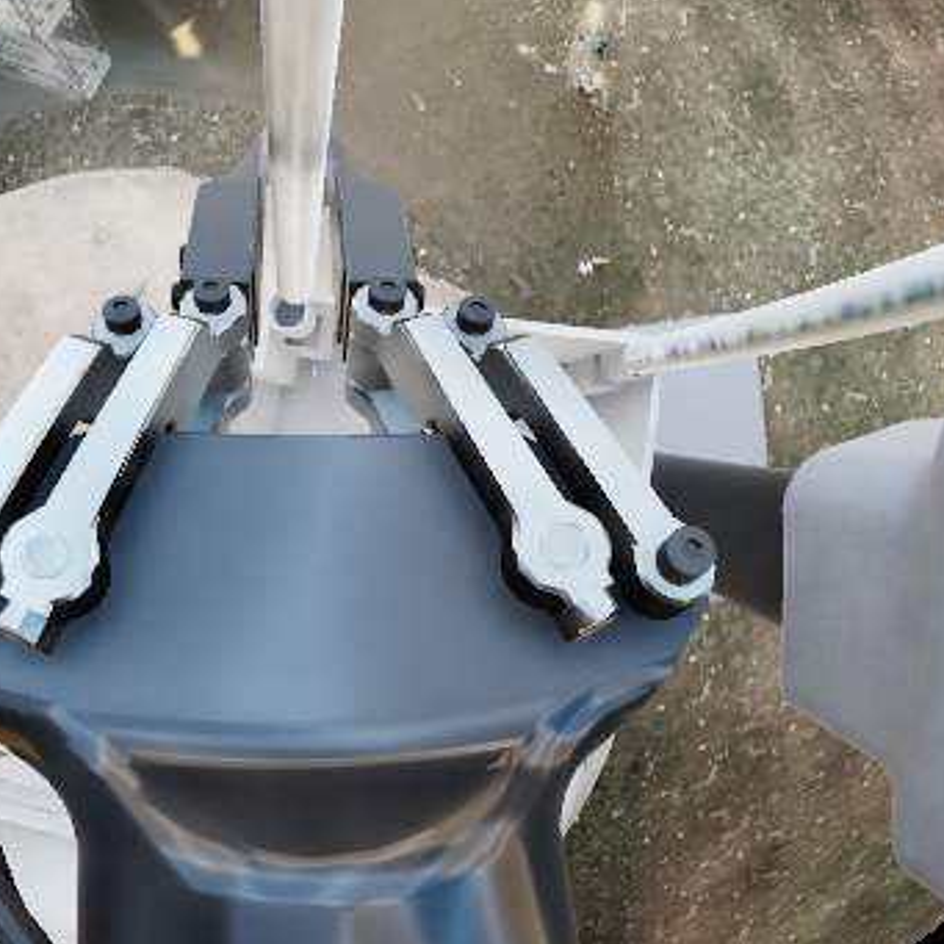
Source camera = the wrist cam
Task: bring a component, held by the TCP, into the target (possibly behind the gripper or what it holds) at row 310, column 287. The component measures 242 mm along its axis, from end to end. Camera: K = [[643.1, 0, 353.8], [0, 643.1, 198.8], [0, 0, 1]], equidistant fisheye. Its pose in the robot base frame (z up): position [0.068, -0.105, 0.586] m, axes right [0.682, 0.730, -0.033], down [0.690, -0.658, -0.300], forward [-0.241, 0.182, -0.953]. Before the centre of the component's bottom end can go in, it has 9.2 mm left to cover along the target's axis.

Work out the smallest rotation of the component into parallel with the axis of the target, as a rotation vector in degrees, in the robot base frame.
[10, 1, 0]
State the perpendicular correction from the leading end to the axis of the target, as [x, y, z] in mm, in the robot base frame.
[2.9, -8.6, 0.0]
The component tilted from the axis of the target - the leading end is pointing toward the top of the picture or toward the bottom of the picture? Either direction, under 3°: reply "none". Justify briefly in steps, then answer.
Leading end at (294, 287)
50 mm back along its center line: (295, 242)
If it were straight, that would be at (276, 261)
The difference has a component of 19.9 px toward the top of the picture
At about 2.99 px/mm, that's 19.9 / 2.99 = 6.7 mm
Its tail end leans asin(6.7 / 50) = 8° that way, so its leading end points toward the bottom of the picture
Answer: down
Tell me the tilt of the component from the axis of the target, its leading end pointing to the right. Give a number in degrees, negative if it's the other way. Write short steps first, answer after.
Leading end at (294, 287)
50 mm back along its center line: (295, 242)
If it were straight, that would be at (276, 261)
The difference has a component of 18.5 px to the right
At about 3.03 px/mm, that's 18.5 / 3.03 = 6.1 mm
Its tail end leans asin(6.1 / 50) = 7° that way, so its leading end points to the left
Answer: -7
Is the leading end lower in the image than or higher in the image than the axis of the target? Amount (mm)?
higher, 8.0 mm
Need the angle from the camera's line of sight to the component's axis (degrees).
17°
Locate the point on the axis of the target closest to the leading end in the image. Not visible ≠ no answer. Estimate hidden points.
(284, 307)
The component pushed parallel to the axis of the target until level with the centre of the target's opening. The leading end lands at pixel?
(297, 291)
